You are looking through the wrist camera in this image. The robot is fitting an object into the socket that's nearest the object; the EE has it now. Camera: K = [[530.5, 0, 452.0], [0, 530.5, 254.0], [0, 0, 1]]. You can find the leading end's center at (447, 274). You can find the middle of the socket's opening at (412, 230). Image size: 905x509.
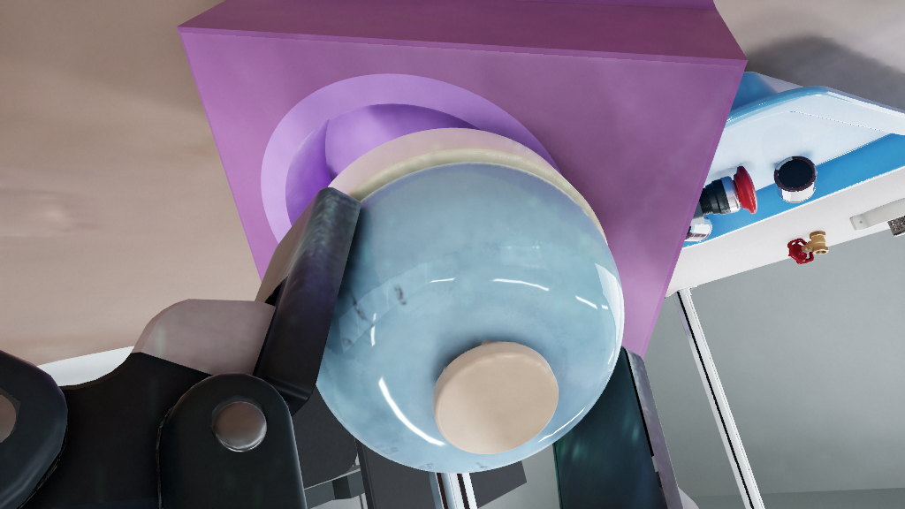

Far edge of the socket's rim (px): (386, 313)
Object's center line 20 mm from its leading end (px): (465, 320)
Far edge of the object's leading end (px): (417, 391)
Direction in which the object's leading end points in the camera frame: [-0.18, -0.42, 0.89]
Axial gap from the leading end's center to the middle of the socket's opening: 15.4 mm
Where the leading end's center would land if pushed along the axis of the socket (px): (460, 233)
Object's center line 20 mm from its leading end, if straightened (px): (427, 340)
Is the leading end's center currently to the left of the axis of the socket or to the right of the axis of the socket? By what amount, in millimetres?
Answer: 11.4 mm right
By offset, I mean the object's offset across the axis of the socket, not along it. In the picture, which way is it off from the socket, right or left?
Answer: right
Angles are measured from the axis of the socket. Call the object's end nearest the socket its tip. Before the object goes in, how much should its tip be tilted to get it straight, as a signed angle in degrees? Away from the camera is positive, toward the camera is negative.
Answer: -21.5°
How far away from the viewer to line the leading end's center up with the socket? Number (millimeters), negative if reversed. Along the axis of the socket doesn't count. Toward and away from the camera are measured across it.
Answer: 4.4
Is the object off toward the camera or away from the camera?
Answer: toward the camera
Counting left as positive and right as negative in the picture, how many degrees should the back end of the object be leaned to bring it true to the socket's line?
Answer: 15.8°
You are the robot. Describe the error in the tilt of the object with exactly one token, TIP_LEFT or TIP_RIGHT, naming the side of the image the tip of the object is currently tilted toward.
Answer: TIP_LEFT
